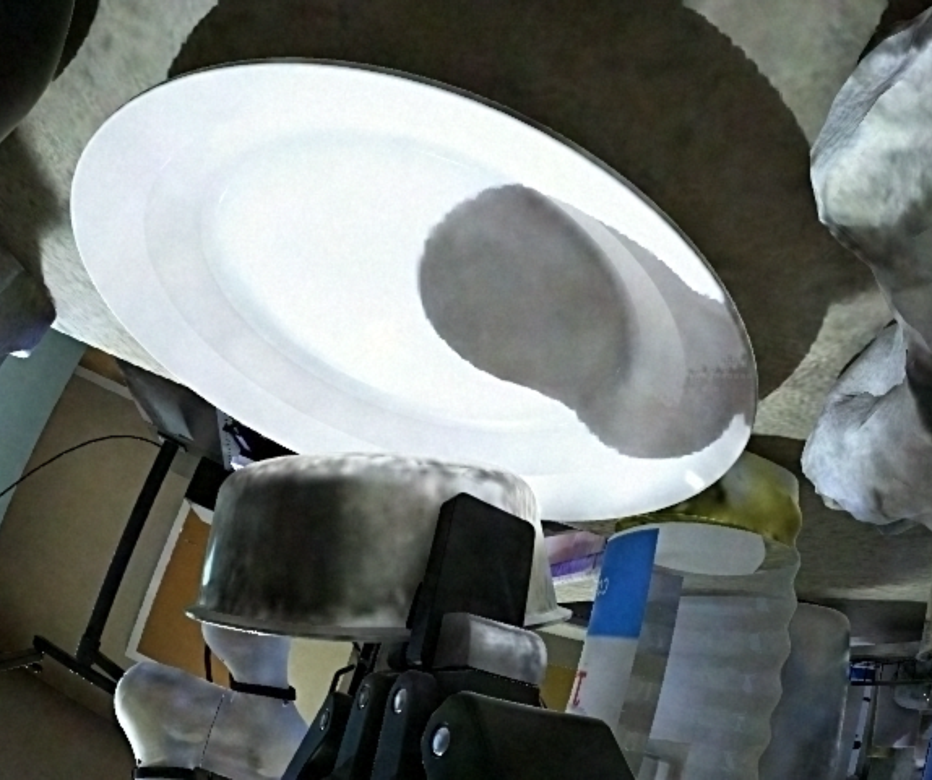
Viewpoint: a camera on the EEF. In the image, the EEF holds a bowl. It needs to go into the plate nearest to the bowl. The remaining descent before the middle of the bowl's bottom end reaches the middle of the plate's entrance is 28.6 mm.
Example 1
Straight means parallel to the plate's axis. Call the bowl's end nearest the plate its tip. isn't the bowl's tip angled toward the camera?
yes
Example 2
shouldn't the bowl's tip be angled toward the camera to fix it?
no
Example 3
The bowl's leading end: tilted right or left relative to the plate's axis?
Left
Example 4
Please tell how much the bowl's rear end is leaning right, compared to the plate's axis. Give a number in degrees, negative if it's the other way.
+19
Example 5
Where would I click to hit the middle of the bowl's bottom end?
(376, 481)
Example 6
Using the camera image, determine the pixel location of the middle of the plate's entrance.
(373, 391)
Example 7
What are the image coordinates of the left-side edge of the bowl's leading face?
(232, 474)
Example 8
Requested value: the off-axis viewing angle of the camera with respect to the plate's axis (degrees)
67
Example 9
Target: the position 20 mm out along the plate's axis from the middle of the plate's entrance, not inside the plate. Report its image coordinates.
(352, 445)
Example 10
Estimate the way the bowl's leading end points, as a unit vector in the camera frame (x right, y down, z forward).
[-0.02, -0.94, 0.34]
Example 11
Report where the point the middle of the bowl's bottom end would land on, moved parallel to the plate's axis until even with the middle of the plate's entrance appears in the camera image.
(405, 400)
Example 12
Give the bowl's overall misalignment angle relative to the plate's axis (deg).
19
